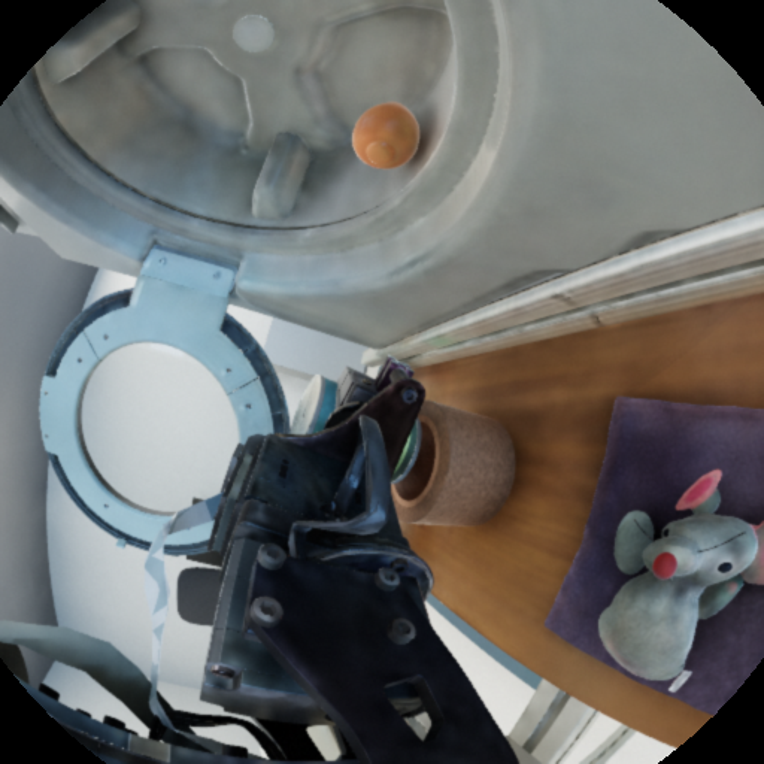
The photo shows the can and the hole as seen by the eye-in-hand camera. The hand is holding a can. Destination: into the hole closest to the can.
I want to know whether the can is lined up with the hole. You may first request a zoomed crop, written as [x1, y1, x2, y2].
[300, 350, 500, 550]
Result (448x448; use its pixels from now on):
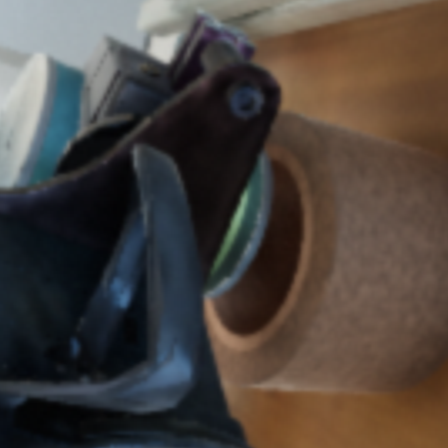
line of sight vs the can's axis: 60°
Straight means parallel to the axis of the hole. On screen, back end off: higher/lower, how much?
Higher, 5°
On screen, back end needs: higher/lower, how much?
Lower, 5°
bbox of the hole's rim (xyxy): [208, 158, 303, 336]
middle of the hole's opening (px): (251, 246)
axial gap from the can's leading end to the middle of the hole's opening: 6 mm
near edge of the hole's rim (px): (300, 257)
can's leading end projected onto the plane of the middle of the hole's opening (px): (241, 220)
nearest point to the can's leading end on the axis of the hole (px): (230, 242)
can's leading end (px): (220, 216)
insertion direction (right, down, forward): [0.90, 0.26, 0.36]
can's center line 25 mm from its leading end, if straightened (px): (129, 196)
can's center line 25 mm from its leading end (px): (133, 187)
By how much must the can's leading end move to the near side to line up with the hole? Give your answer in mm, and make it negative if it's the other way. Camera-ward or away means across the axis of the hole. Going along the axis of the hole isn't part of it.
8
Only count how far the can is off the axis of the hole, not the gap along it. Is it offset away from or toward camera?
Away
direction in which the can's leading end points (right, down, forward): [0.85, 0.36, 0.39]
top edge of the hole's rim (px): (268, 158)
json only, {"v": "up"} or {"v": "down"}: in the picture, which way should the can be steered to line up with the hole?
{"v": "down"}
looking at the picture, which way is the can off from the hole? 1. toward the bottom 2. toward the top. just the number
2
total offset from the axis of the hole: 10 mm
